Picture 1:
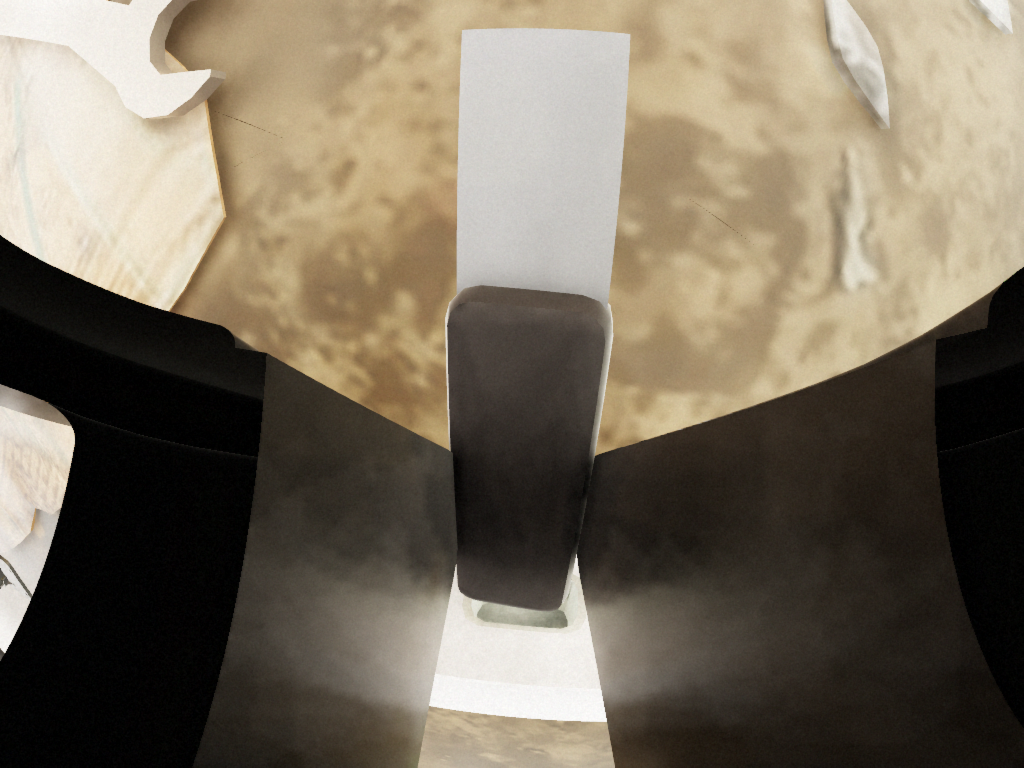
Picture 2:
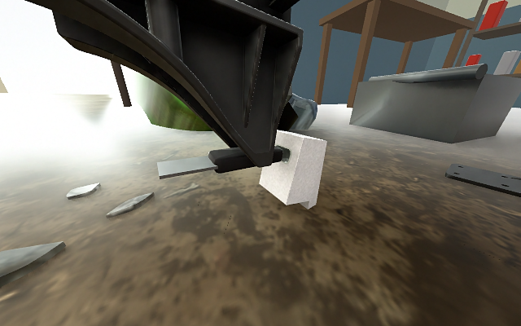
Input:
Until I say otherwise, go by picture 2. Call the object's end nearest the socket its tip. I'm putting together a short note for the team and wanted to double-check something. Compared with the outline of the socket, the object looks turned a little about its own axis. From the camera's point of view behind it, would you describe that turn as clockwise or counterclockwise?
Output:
Clockwise

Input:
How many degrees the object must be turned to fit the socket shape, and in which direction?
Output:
5° counterclockwise

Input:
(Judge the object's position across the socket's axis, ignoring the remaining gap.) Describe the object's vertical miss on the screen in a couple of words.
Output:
Too far up

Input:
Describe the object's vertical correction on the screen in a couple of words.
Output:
Move it down

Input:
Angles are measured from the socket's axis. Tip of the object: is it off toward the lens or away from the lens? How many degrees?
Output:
Toward the lens, 2°

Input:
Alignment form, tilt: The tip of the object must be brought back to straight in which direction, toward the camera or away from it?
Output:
The tip must be brought back 2° away from the camera.

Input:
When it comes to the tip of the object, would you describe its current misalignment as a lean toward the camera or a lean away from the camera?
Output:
Toward

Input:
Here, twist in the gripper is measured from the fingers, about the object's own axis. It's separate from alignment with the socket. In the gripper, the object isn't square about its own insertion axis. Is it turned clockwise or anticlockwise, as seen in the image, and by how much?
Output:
clockwise, 10°

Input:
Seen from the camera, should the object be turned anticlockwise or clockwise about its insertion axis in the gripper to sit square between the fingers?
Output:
Anticlockwise

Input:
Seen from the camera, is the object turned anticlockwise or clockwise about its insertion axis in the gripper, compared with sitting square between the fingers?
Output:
Clockwise

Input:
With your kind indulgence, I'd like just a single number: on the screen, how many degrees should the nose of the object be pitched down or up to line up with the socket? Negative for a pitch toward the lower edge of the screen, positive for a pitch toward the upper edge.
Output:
-10°

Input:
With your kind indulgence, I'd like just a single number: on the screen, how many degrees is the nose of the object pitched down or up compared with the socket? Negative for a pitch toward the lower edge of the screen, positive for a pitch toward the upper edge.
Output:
+10°

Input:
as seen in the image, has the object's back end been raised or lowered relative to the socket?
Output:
it's been lowered.

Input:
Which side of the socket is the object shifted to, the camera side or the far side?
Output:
The camera side, 2.9 mm.

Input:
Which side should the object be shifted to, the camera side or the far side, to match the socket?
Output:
The far side, 2.9 mm.
